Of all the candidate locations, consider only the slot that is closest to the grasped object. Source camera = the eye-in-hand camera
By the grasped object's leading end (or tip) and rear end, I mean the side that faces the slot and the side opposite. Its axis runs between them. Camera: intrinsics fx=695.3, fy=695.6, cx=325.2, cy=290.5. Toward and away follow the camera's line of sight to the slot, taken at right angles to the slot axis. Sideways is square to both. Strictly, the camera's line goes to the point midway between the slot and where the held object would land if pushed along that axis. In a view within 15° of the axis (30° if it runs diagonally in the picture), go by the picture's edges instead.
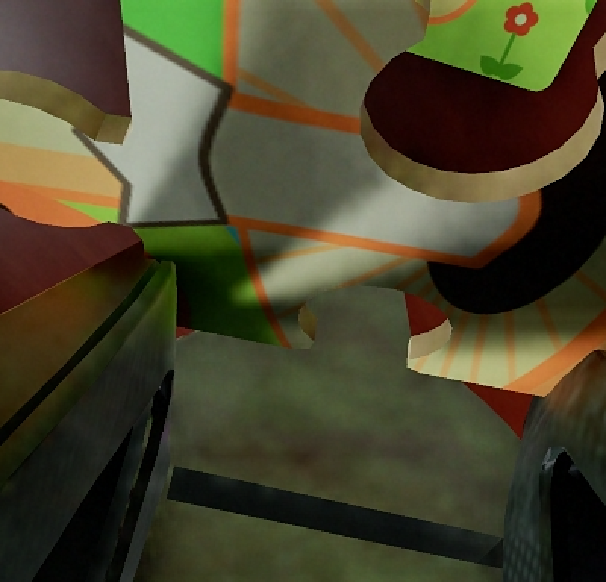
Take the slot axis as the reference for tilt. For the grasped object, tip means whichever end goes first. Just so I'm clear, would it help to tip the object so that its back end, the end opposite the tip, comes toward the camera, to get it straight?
No
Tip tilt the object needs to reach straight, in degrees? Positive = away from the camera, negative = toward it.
-19°
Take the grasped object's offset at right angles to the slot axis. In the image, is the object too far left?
Yes
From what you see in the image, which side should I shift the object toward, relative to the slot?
The right
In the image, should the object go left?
No
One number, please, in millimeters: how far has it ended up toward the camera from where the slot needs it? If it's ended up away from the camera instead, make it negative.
-0.7 mm
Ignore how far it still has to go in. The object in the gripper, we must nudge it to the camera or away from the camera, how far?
To the camera, 0.7 mm.
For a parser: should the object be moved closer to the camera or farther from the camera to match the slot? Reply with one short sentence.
It should be moved closer to the camera.
